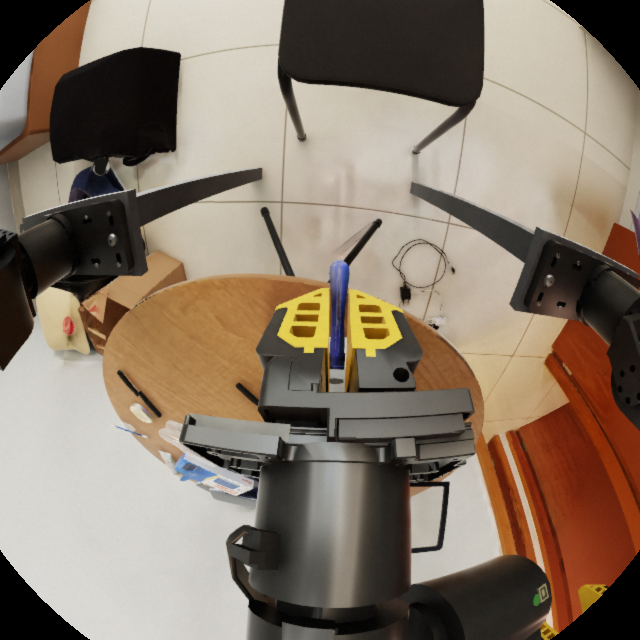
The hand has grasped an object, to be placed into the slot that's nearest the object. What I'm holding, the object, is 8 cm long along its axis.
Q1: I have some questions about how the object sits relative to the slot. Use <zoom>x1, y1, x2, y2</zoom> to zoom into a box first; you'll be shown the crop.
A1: <zoom>290, 300, 390, 400</zoom>
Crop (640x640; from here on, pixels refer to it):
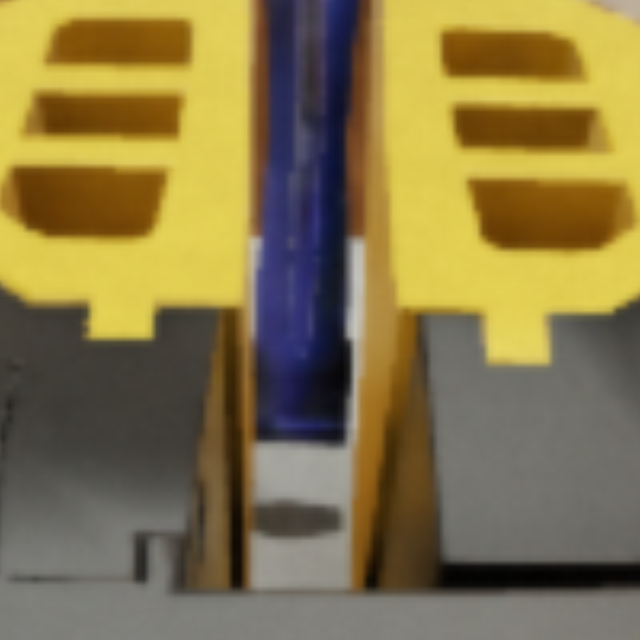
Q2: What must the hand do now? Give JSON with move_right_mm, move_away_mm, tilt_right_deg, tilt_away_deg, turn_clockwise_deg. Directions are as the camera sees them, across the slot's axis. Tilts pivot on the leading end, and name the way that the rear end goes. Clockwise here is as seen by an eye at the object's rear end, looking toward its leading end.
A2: {"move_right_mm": -0.5, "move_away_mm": -0.1, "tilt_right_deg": 0, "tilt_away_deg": 2, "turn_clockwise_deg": 0}
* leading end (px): (297, 435)
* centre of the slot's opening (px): (288, 520)
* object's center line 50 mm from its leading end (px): (311, 54)
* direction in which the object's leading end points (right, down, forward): [0.01, 0.81, 0.58]
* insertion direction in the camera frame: [0.00, 0.83, 0.55]
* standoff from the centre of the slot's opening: 13 mm
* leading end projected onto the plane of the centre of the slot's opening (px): (292, 520)
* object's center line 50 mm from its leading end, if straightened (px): (314, 43)
